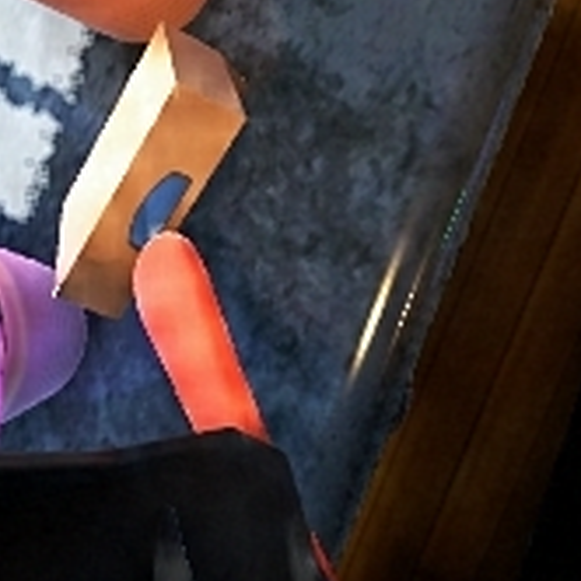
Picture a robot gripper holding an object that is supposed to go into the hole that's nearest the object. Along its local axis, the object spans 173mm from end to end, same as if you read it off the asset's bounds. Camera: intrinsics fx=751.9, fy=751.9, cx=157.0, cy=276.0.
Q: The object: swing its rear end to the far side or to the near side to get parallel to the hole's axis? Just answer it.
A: near side
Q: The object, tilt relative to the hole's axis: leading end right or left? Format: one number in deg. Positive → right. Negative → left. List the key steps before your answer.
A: Leading end at (152, 252)
50 mm back along its center line: (211, 383)
If it were straight, that would be at (164, 383)
The difference has a component of 46.7 px right
At about 4.94 px/mm, that's 46.7 / 4.94 = 9.5 mm
Its rear end leans asin(9.5 / 50) = 11° that way, so its leading end points left
Answer: -11
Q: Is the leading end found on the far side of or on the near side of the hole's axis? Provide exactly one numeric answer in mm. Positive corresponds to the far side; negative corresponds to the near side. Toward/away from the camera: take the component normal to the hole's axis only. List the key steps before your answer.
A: Leading end at (152, 252), hole at (155, 211)
Gap along the axis ≈ 20.1 mm
Pushed straight in, it lands at (148, 214)
Its miss has a component of 2.1 px to the far side
Scale that way ≈ 3.15 px/mm
Offset = 2.1 / 3.15 = 0.7 mm
Answer: 0.7
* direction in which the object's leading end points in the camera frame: [-0.24, -0.56, 0.79]
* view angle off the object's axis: 36 degrees
